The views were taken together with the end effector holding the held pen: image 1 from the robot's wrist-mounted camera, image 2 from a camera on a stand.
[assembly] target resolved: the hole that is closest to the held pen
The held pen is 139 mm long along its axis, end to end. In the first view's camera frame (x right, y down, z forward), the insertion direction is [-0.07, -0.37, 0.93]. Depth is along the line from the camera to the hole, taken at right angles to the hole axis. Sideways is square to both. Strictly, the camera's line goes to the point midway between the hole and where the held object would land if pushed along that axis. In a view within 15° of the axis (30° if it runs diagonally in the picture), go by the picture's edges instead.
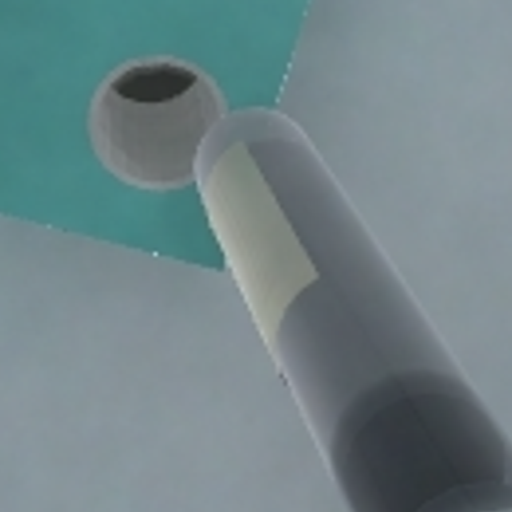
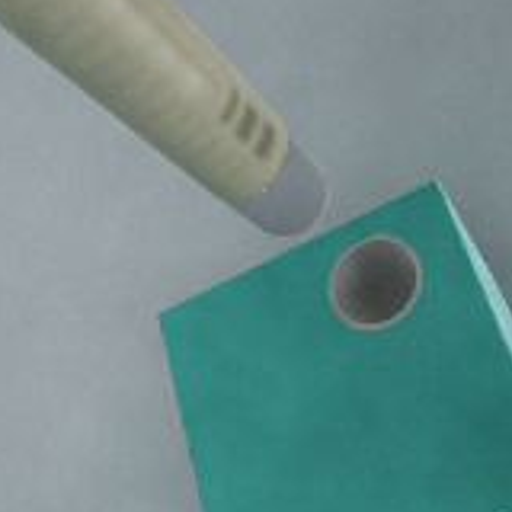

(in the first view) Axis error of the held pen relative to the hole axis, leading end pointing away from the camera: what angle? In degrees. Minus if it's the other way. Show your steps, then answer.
If it were straight, the held pen would be seen about 19° from end-on
It's seen about 18° from end-on
Its rear end leans 19 - 18 = 1° closer to the camera, so its leading end points farther from the camera
So: 1
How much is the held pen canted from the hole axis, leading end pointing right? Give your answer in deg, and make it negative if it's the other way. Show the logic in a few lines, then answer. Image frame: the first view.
Leading end at [248, 156]
50 mm back along its center line: [374, 378]
If it were straight, that would be at [309, 411]
The difference has a component of 69.4 px right
At about 16.46 px/mm, that's 69.4 / 16.46 = 4.2 mm
Its rear end leans asin(4.2 / 50) = 5° that way, so its leading end points left
So: -5
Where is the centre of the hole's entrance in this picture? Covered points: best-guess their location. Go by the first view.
[160, 122]
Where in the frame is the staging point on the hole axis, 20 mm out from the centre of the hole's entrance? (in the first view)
[170, 199]
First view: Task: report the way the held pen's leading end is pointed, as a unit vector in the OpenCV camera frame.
[-0.15, -0.33, 0.93]
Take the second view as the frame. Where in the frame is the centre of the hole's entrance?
[373, 281]
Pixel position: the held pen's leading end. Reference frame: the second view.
[298, 206]
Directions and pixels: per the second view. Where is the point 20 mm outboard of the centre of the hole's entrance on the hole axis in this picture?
[303, 209]
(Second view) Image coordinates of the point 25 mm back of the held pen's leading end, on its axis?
[147, 65]
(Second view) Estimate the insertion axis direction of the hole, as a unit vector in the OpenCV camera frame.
[0.29, 0.30, 0.91]
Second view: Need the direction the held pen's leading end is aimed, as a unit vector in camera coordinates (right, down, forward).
[0.36, 0.33, 0.87]
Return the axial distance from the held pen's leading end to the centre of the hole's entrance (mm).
11.9 mm
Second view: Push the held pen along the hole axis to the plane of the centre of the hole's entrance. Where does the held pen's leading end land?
[339, 248]
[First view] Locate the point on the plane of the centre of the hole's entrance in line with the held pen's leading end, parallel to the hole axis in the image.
[238, 113]
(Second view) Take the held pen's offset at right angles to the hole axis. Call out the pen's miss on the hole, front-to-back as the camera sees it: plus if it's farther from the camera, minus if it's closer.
+6.8 mm
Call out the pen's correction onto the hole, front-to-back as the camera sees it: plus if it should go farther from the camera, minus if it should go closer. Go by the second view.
-6.8 mm
